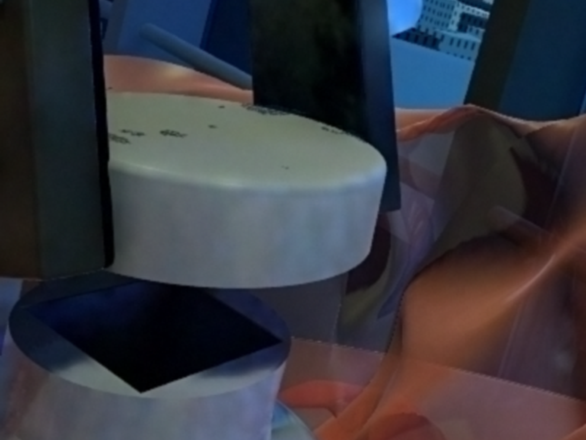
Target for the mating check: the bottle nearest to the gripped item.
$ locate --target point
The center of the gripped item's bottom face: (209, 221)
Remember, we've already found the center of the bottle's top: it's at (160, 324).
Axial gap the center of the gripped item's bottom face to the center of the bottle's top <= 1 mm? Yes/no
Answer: no
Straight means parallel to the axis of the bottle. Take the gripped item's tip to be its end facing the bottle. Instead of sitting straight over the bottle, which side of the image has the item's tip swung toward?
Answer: Right
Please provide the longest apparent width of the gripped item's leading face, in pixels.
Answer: 352 px
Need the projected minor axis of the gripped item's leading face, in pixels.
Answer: 113 px
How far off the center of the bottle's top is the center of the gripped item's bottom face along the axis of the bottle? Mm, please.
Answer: 13 mm
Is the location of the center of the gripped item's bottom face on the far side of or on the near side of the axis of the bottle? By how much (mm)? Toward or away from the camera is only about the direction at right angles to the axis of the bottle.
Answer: far side, 3 mm
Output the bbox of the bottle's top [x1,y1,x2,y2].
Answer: [8, 267, 291, 398]
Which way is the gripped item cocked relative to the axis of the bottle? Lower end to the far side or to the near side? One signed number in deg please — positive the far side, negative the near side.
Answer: -2
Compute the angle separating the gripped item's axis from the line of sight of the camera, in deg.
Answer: 70°
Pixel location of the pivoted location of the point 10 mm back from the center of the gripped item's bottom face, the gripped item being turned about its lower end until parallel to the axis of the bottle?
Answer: (229, 145)
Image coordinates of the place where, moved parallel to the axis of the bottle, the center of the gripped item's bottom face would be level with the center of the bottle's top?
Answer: (185, 315)
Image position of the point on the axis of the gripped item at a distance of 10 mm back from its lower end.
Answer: (223, 143)
